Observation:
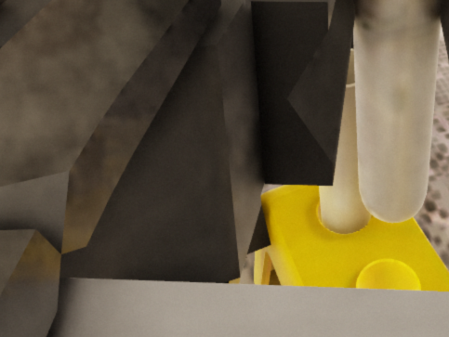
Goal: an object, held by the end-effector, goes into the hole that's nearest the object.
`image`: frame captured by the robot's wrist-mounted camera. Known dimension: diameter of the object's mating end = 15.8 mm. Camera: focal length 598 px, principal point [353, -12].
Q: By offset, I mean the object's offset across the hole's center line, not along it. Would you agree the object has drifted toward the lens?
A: No
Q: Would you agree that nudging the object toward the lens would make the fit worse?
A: No
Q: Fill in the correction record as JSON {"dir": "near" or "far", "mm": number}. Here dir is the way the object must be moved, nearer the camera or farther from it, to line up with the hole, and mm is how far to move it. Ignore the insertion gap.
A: {"dir": "near", "mm": 2.3}
